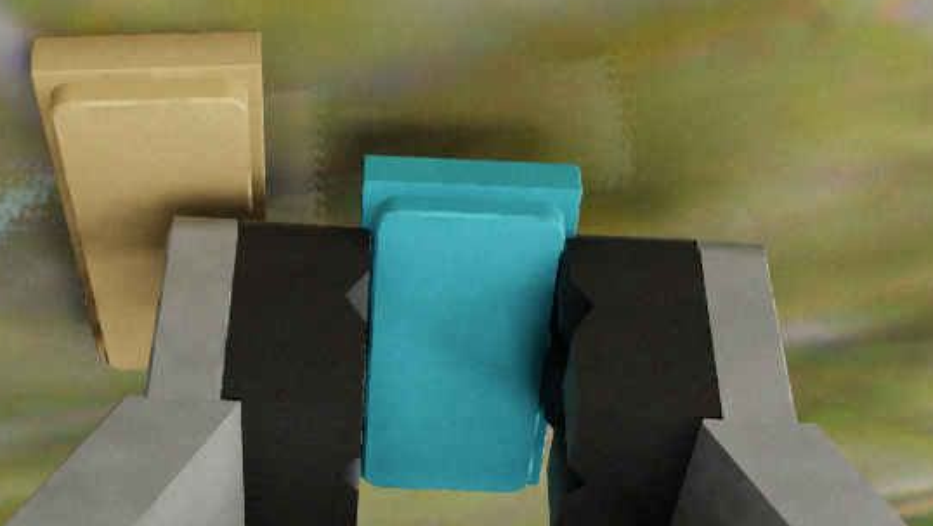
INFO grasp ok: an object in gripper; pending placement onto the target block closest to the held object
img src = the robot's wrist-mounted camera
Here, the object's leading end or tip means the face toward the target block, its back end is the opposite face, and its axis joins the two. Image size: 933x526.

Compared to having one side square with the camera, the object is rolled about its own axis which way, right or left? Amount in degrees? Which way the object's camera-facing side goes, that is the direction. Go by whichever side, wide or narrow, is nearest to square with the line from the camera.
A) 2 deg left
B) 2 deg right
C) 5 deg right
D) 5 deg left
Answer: C
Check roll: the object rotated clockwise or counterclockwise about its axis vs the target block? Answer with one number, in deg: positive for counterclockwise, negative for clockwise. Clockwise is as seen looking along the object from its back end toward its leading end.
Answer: -1
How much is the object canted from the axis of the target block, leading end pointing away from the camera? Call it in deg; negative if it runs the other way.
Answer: 21
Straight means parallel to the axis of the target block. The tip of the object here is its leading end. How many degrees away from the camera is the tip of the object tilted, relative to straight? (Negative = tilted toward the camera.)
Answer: 21°
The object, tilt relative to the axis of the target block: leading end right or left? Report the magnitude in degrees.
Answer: 5 deg right
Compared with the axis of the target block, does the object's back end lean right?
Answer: No
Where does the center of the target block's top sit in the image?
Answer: (168, 254)
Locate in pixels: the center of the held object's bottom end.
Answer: (456, 315)
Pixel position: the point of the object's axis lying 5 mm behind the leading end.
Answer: (457, 362)
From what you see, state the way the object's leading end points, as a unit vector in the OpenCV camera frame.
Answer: [0.01, -0.59, 0.81]
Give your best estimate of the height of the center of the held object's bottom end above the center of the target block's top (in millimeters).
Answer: 6.6
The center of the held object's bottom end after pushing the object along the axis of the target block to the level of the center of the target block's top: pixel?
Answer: (449, 241)
